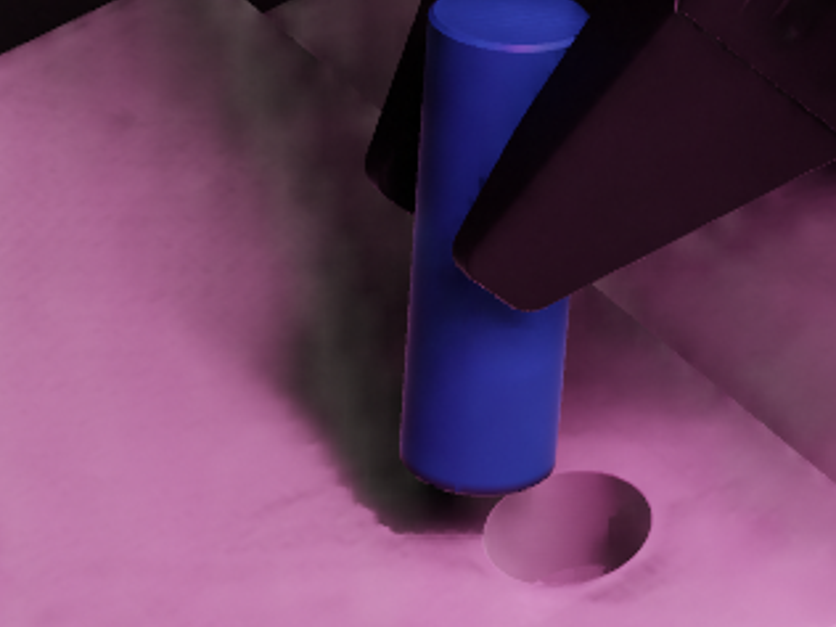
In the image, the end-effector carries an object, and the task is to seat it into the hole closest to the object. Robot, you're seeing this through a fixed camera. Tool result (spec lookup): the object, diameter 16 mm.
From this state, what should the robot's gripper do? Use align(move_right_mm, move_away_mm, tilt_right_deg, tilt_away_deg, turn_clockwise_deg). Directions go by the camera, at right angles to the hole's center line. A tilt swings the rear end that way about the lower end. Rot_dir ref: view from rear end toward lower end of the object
align(7.7, -5.4, -14, -11, 0)
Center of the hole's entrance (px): (567, 526)
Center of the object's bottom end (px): (477, 460)
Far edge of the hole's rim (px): (555, 472)
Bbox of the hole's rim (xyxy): [484, 469, 649, 584]
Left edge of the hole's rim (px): (483, 543)
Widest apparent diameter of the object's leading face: 156 px
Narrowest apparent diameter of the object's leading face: 76 px
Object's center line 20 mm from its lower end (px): (490, 285)
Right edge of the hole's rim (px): (650, 509)
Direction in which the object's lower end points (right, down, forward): [-0.08, 0.89, 0.44]
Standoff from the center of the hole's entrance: 6.4 mm
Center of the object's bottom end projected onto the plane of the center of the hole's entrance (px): (487, 506)
